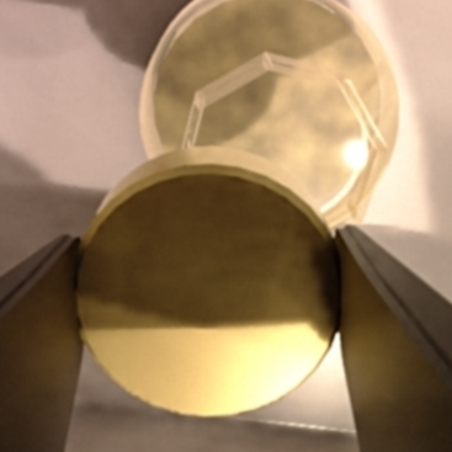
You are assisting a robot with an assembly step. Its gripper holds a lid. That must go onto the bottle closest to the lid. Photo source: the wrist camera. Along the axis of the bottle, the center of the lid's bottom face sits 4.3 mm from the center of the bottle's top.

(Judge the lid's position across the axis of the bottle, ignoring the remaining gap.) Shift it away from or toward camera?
Toward

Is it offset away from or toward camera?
Away

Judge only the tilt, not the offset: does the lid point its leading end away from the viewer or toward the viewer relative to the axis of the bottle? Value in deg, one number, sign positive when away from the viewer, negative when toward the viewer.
4

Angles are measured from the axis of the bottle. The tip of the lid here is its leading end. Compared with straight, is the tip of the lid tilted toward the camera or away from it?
The tip is tilted 4° away from the camera.
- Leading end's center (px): x=209, y=266
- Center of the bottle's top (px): x=281, y=163
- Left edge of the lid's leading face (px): x=86, y=276
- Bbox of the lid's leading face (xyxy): [86, 146, 334, 377]
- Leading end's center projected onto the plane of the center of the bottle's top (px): x=210, y=252
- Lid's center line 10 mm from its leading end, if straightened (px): x=208, y=304
